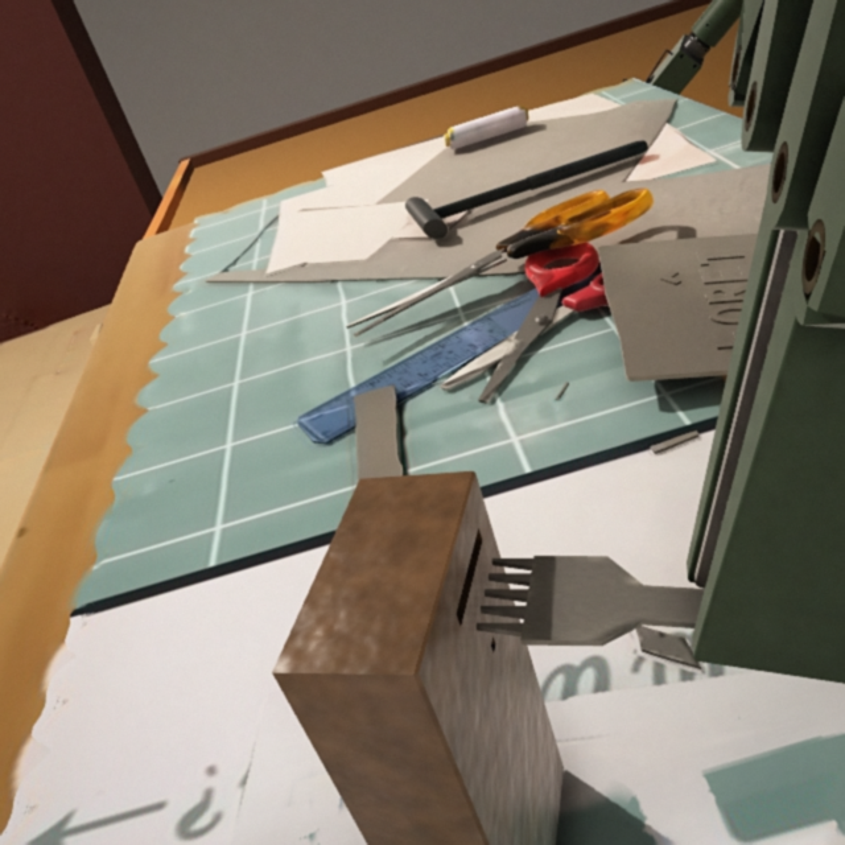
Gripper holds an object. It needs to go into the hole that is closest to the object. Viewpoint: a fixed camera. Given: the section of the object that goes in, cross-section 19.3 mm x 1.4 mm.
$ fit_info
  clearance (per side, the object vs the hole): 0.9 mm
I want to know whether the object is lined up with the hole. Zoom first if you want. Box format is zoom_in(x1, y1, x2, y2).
zoom_in(410, 410, 760, 760)
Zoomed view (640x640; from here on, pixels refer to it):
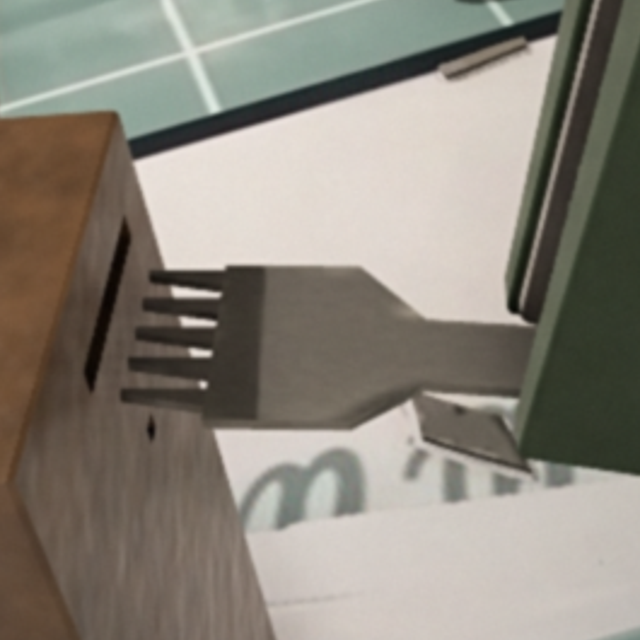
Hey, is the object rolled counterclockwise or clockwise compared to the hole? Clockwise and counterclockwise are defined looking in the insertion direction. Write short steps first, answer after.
Across its leading end, its midline runs from (120, 399) to (143, 273)
Matched to the hole, that would run from (119, 396) to (144, 275)
So it's rolled about 3° counterclockwise
Answer: counterclockwise
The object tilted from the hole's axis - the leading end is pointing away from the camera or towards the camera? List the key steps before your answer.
If it were straight, the object would be seen about 74° from end-on
It's seen about 80° from end-on
Its rear end leans 80 - 74 = 6° away from the camera, so its leading end points towards the camera
Answer: towards
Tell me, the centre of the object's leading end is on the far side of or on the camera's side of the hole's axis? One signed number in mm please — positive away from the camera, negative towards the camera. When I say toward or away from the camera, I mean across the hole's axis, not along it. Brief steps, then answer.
Leading end at (132, 333), hole at (108, 300)
Gap along the axis ≈ 1.5 mm
Pushed straight in, it lands at (117, 333)
Its miss has a component of 7.6 px away from the camera
Scale that way ≈ 3.05 px/mm
Offset = 7.6 / 3.05 = 2.5 mm
Answer: 2.5
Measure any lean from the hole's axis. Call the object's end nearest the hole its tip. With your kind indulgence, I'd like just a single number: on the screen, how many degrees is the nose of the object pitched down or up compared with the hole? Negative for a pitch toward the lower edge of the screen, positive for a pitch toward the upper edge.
+5°
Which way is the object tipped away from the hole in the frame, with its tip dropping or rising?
rising
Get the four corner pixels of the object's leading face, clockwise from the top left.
(143, 269), (144, 277), (120, 403), (119, 394)
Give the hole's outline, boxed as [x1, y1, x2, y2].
[83, 213, 131, 397]
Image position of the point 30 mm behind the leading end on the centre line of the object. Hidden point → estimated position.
(453, 353)
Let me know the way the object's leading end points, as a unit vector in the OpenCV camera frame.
[-0.97, -0.01, 0.25]
